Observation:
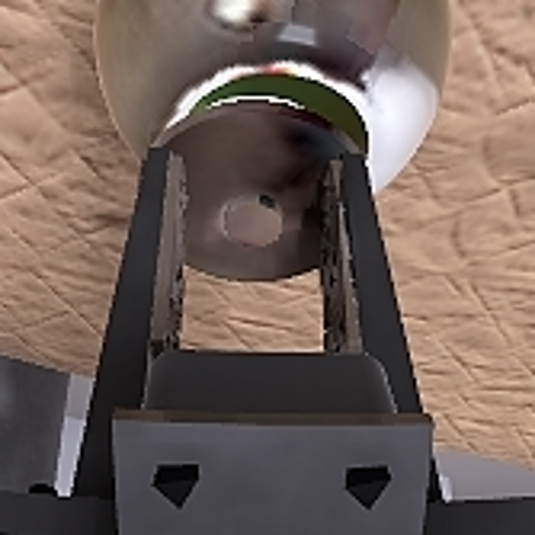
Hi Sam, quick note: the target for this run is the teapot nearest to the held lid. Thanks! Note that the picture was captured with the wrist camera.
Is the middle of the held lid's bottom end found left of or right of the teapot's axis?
left
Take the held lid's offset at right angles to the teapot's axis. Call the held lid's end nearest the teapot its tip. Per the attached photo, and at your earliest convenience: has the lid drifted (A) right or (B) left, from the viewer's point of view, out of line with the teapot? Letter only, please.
B
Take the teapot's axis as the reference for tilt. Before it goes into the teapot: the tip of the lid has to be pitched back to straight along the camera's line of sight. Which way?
Toward the lens
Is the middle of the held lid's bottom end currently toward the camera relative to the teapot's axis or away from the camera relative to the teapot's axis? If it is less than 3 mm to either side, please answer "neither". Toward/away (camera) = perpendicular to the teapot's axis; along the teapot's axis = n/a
neither
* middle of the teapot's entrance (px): [273, 148]
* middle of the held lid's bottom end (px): [254, 167]
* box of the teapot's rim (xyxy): [178, 73, 368, 214]
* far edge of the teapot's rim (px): [273, 214]
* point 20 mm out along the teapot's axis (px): [274, 218]
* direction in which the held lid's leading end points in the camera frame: [-0.06, -0.57, 0.82]
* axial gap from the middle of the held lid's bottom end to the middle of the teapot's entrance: 5.7 mm
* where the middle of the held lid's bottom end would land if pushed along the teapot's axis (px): [254, 148]
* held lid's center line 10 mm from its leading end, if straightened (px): [254, 202]
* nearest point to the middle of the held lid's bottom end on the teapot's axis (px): [274, 167]
